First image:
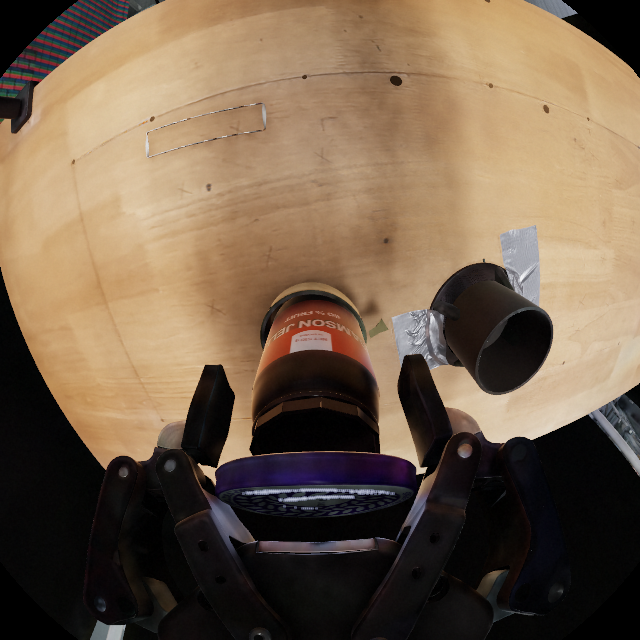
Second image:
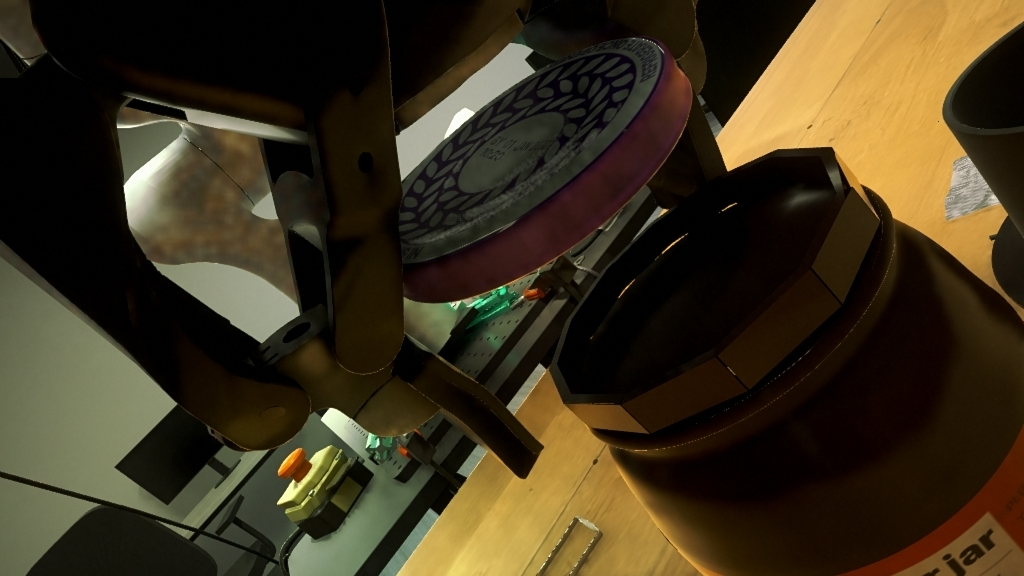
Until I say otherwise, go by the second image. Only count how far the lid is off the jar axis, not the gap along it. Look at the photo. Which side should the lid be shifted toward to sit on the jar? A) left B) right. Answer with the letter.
B

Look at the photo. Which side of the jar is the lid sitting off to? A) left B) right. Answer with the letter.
A

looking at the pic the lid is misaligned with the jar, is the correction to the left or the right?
to the right

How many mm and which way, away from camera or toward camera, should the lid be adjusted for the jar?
17 mm toward the camera.

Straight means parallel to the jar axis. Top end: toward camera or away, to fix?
away

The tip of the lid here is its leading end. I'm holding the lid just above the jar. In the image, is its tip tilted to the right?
No
